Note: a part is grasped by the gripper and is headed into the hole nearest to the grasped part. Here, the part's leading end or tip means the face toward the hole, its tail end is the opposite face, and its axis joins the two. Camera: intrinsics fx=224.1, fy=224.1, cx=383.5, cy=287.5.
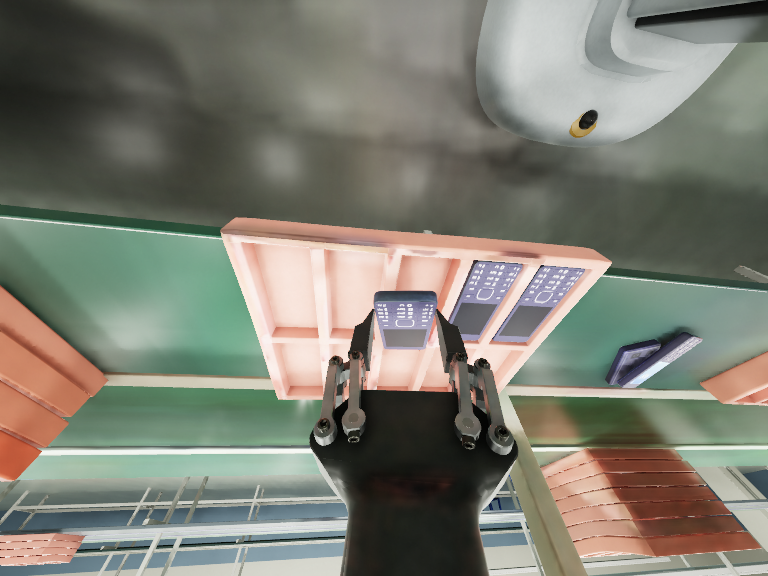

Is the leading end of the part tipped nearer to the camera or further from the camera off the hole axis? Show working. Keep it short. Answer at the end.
Leading end at (404, 320)
10 mm back along its center line: (404, 328)
If it were straight, that would be at (405, 327)
The difference has a component of 1.7 px further from the camera
At about 0.6 px/mm, that's 1.7 / 0.6 = 2.8 mm
Its tail end leans asin(2.8 / 10) = 16° that way, so its leading end points nearer to the camera
Answer: nearer

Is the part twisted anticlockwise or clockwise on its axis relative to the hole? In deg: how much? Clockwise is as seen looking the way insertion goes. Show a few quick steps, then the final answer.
Across its leading end, its midline runs from (381, 320) to (427, 320)
Matched to the hole, that would run from (381, 318) to (427, 321)
So it's rolled about 11° anticlockwise
Answer: 11 degrees anticlockwise

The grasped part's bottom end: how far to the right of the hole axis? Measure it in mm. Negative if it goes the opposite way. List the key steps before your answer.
Leading end at (404, 320), hole at (417, 306)
Gap along the axis ≈ 23.2 mm
Pushed straight in, it lands at (402, 305)
Its miss has a component of 14.7 px to the left
Scale that way ≈ 0.84 px/mm
Offset = 14.7 / 0.84 = 17.5 mm
Answer: -17.5

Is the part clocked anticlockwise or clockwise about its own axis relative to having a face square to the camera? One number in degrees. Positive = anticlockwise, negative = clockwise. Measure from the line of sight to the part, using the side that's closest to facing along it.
-1
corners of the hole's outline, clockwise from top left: (400, 253), (462, 258), (429, 342), (384, 341)
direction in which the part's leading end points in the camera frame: [0.03, -0.85, 0.53]
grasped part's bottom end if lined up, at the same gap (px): (420, 320)
